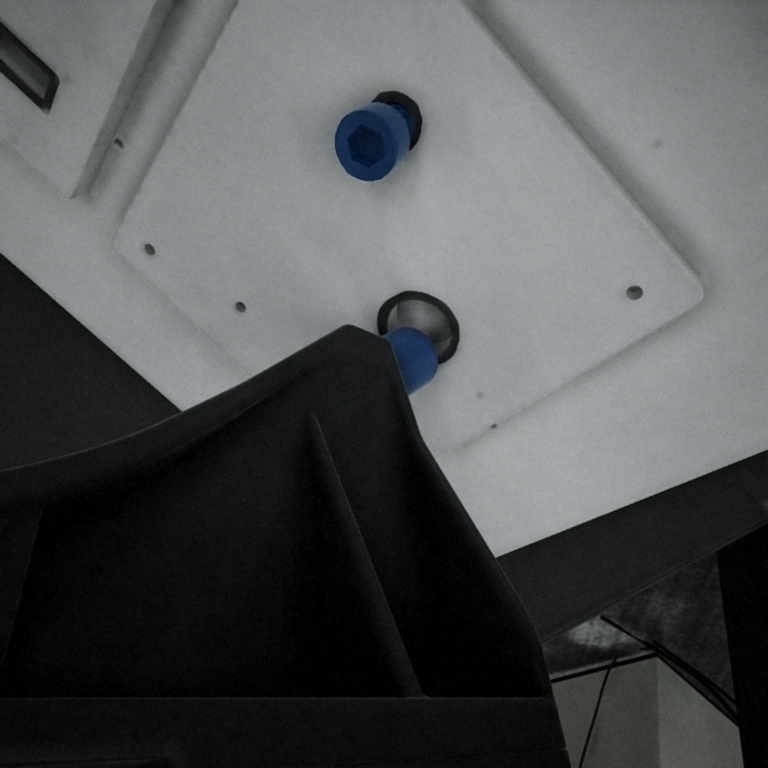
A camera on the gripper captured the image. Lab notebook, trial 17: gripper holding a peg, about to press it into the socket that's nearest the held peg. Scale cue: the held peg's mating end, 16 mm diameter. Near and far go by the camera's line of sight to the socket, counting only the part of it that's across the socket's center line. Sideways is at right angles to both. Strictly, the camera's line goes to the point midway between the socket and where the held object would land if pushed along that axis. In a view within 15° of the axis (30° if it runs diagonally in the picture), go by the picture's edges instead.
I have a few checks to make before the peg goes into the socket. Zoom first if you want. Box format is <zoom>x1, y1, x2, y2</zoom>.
<zoom>370, 270, 540, 440</zoom>
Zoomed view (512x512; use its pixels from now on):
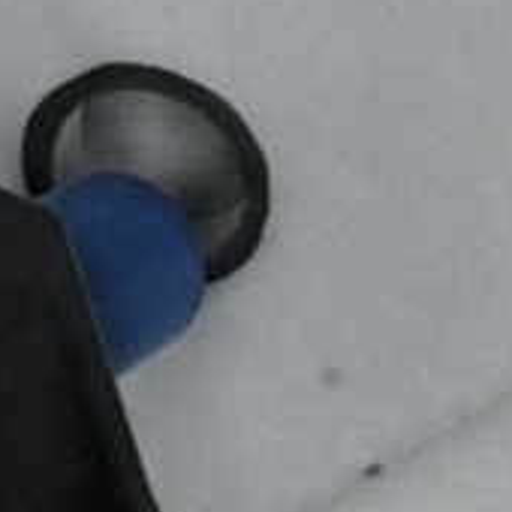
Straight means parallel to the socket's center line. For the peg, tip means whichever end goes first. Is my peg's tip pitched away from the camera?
Yes.
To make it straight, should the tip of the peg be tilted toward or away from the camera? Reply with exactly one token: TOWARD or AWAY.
TOWARD
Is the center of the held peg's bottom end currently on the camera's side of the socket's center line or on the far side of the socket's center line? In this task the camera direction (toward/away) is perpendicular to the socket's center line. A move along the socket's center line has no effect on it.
far side
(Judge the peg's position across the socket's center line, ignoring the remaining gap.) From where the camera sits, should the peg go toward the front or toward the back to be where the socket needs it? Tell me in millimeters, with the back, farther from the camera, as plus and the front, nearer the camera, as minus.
-4.6 mm
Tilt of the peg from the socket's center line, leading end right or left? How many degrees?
right, 17 degrees
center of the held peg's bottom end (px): (123, 261)
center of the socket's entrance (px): (145, 181)
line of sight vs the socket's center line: 34 degrees
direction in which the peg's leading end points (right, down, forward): [0.53, -0.32, 0.79]
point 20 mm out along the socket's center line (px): (69, 307)
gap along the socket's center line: 0.52 cm
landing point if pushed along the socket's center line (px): (141, 230)
